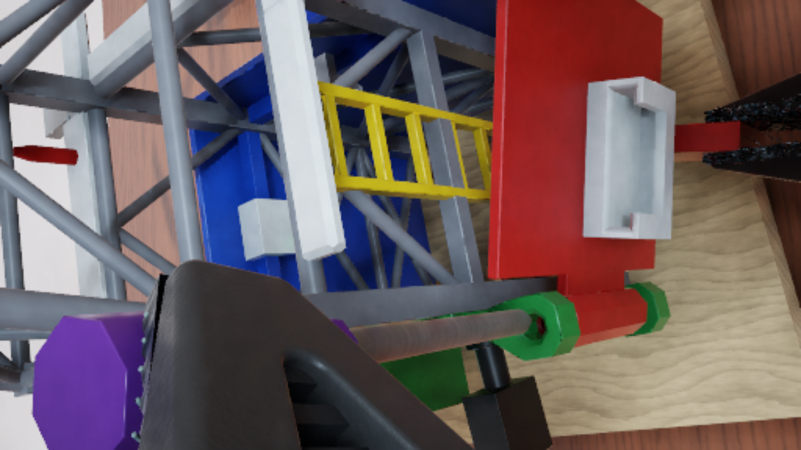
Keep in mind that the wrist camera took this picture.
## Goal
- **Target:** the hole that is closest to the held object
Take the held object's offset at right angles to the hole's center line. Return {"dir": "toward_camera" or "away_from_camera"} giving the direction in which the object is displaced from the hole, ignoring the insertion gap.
{"dir": "toward_camera"}

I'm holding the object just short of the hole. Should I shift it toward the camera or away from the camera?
I should shift it away from the camera.

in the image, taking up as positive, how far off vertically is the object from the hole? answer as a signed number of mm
+1.9 mm

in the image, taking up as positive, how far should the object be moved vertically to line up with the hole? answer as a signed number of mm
-1.9 mm

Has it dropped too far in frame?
No

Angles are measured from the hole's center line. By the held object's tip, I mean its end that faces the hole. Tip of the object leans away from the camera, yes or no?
Yes

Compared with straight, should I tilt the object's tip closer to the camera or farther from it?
Closer to the camera.

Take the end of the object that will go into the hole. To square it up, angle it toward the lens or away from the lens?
Toward the lens
